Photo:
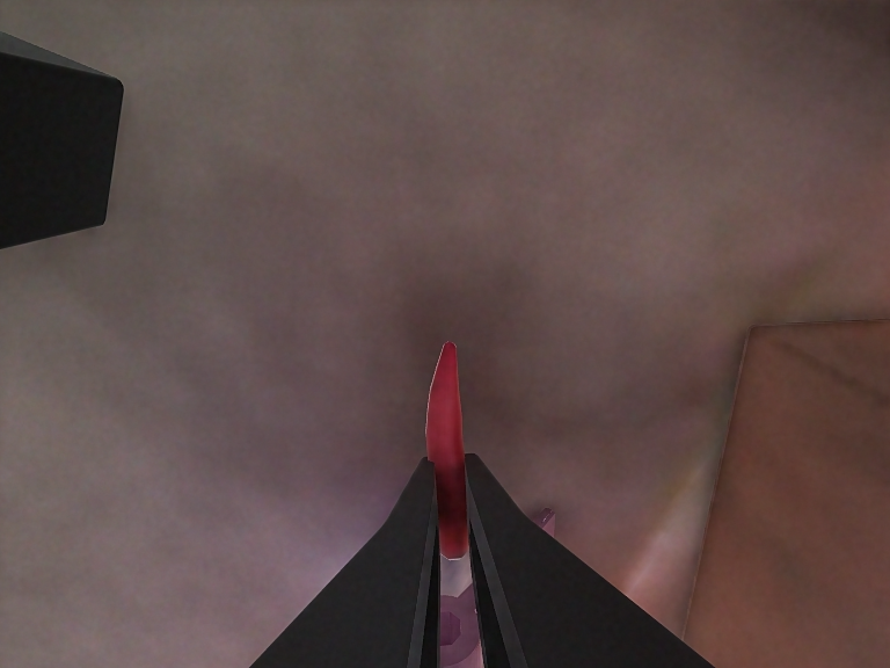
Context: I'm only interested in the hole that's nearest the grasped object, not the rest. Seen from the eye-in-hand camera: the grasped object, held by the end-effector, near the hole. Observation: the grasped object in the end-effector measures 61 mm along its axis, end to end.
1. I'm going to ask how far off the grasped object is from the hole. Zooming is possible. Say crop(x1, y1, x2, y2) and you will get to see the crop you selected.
crop(300, 348, 620, 668)
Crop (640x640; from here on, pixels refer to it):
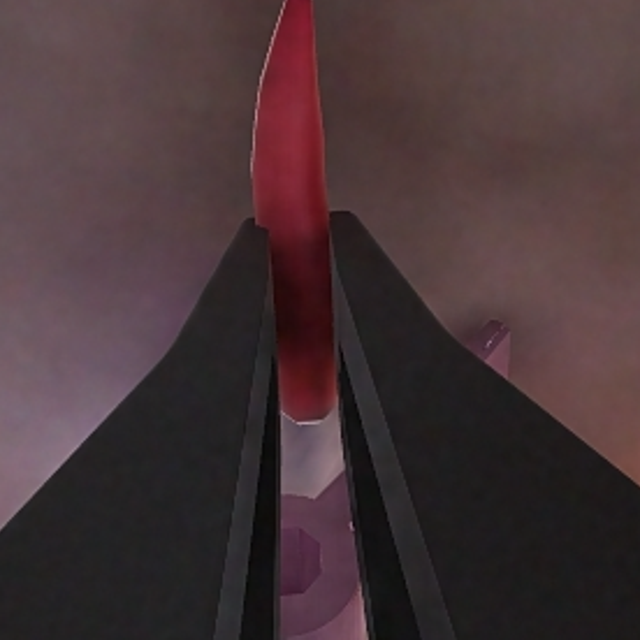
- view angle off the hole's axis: 36 deg
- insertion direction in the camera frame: [0.04, 0.93, 0.37]
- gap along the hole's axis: 31.1 mm
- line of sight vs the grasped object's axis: 41 deg
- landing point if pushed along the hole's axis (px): (316, 579)
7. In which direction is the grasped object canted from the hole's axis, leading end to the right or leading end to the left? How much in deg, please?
right, 1 deg
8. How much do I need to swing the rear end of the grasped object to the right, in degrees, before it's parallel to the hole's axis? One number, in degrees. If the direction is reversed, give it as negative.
1
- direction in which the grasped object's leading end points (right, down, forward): [0.05, 0.91, 0.40]
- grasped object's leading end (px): (308, 413)
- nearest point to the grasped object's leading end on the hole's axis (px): (276, 396)
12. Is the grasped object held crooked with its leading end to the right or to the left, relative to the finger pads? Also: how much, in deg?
right, 1 deg
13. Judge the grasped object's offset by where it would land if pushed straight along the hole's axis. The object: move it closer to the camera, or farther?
Farther
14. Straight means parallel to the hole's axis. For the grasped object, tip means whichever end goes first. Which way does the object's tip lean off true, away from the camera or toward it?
Away
